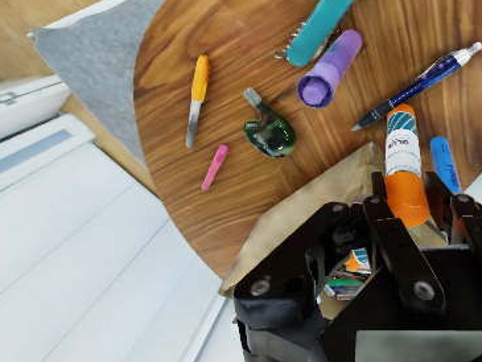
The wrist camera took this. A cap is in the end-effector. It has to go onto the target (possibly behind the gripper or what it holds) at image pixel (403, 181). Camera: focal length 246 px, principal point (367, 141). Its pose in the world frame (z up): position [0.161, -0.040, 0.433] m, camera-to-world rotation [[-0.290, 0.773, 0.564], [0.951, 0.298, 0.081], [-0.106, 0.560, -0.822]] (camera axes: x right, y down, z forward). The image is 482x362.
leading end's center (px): (401, 184)
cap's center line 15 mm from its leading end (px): (404, 203)
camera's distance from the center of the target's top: 17.6 cm
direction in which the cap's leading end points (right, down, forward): [-0.03, -0.68, 0.73]
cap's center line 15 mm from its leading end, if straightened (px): (401, 200)
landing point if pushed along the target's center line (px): (401, 179)

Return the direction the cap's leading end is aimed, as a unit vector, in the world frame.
[-0.11, -0.17, -0.98]

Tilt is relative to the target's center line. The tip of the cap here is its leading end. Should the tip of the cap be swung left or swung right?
It should be swung right.

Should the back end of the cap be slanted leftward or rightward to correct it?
It should be slanted leftward.

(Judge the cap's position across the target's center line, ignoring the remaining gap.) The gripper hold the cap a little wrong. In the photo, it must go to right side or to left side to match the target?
Right side

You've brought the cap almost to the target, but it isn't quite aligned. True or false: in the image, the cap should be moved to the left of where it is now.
False

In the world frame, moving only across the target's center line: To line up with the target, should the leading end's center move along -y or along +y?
+y

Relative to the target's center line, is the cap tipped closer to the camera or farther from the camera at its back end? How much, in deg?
9.7° farther

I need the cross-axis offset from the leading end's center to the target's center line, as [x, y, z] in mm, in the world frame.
[0.9, 2.2, 0.0]

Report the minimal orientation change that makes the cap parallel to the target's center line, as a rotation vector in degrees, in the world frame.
[10, -6, 0]

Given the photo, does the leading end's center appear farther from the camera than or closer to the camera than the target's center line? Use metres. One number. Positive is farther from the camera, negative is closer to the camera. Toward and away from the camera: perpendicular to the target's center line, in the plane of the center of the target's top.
-0.002
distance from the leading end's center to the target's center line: 0.002 m
